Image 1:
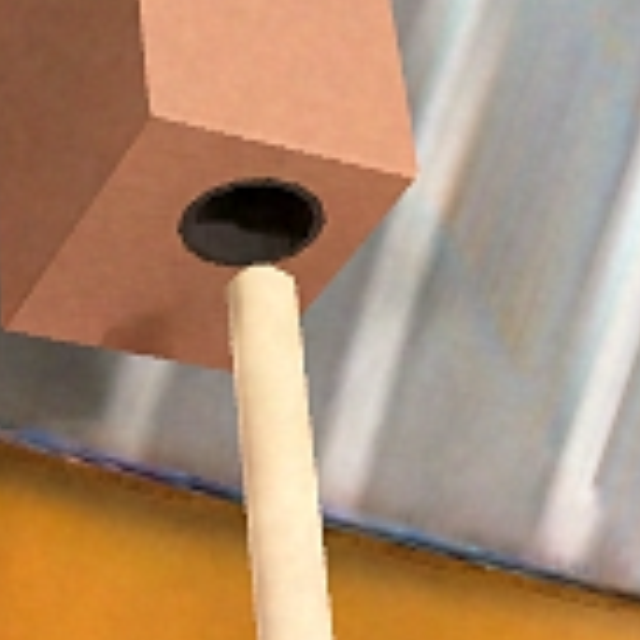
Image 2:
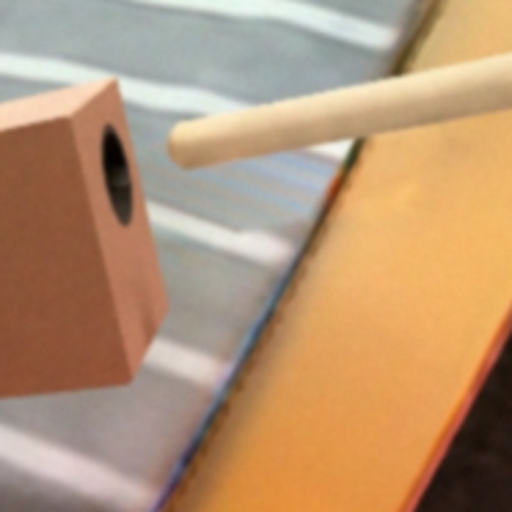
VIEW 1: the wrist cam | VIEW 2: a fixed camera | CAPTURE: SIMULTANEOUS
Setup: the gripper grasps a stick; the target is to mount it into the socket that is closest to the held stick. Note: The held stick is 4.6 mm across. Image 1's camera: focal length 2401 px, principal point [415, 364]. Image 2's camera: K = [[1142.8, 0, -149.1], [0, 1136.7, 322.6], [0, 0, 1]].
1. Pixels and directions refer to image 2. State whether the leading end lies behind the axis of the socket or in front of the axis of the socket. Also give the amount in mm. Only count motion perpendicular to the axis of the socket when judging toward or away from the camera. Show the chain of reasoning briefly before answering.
Image 2: leading end at [170, 149], socket at [117, 175]
Image 1: leading end at [260, 275], socket at [252, 224]
Let g be the gap along the axis, d the offset away from image 2's camera, and s the offset downward in image 2
s ≈ -1.5 mm
In image 2 it looks 5.3 mm out along the axis: 0.97 g + 0.25 d = 5.3
In image 1 it looks 0.1 mm across the axis (right is positive): 0.75 d - 0.66 s = 0.1
Solving: g = 5.8 mm, d = -1.2 mm
Answer: 1.2 mm in front
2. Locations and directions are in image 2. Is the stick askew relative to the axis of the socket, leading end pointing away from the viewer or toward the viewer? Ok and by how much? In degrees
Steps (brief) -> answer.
If it were straight, the stick would be seen about 78° from end-on
It's seen about 77° from end-on
Its tail end leans 78 - 77 = 1° toward the viewer, so its leading end points away from the viewer
Answer: 1° away
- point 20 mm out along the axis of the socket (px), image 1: [281, 469]
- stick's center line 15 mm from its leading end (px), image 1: [278, 463]
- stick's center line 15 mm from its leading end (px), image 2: [337, 115]
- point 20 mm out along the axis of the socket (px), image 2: [332, 133]
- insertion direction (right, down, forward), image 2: [-0.87, 0.13, 0.48]
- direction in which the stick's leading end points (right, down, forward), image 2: [-0.86, 0.12, 0.50]
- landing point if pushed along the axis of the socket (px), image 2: [111, 160]
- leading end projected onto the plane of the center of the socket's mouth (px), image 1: [251, 207]
